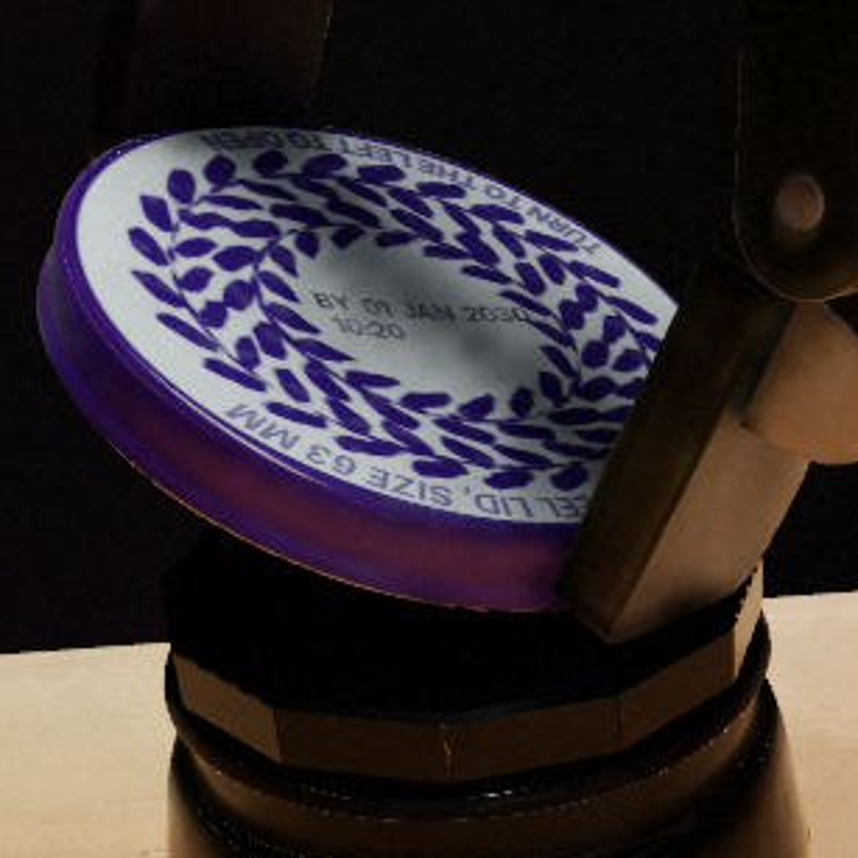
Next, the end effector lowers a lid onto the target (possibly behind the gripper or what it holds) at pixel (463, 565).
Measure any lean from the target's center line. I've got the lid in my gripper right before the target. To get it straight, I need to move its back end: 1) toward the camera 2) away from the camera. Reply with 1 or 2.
2
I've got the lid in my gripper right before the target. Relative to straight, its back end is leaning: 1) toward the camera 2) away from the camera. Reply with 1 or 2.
1
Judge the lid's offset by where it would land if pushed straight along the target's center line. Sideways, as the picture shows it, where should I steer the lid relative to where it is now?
Further right
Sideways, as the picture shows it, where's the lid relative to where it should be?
Too far left
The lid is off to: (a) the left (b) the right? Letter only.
a
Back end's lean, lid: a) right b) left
a
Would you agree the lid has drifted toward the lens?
No
